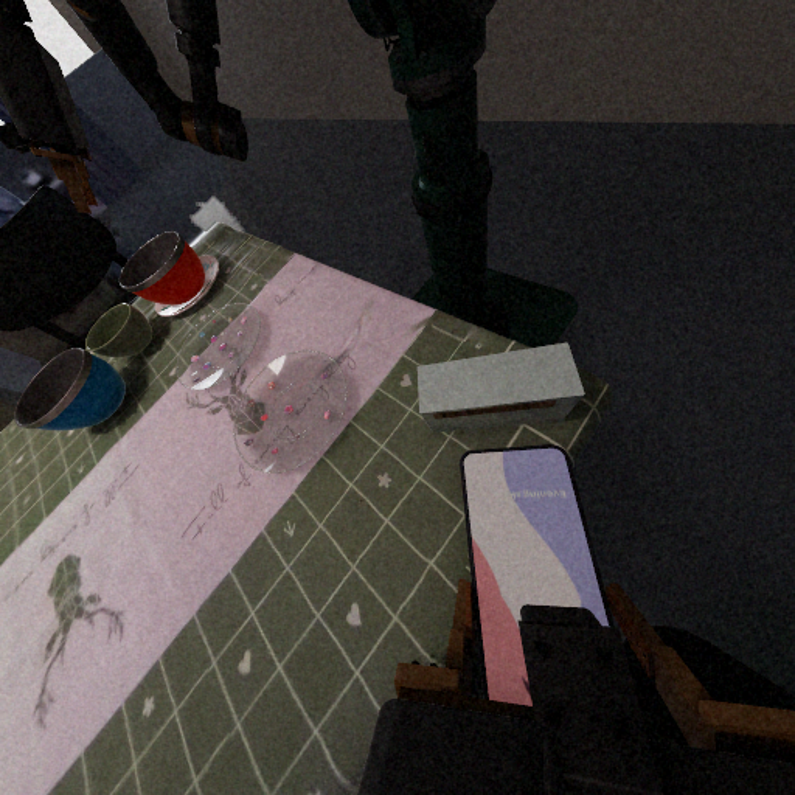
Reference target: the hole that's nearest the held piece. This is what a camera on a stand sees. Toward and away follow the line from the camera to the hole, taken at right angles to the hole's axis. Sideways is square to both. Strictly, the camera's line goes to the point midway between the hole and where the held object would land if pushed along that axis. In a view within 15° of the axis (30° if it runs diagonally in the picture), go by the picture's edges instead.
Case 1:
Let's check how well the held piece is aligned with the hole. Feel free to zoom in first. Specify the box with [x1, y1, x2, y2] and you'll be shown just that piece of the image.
[350, 310, 630, 590]
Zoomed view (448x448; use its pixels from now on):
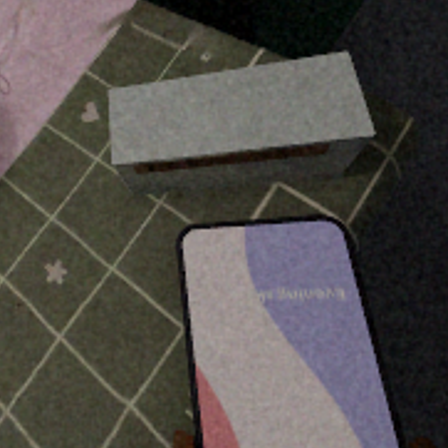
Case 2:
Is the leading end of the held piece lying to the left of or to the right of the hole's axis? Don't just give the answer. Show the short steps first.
Leading end at (254, 220), hole at (225, 160)
Gap along the axis ≈ 27.5 mm
Pushed straight in, it lands at (243, 162)
Its miss has a component of 17.3 px right
Scale that way ≈ 2.25 px/mm
Offset = 17.3 / 2.25 = 7.7 mm
Final answer: right
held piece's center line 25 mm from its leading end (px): (264, 279)
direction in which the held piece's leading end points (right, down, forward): [-0.01, -0.92, 0.40]
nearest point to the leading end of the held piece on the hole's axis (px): (235, 218)
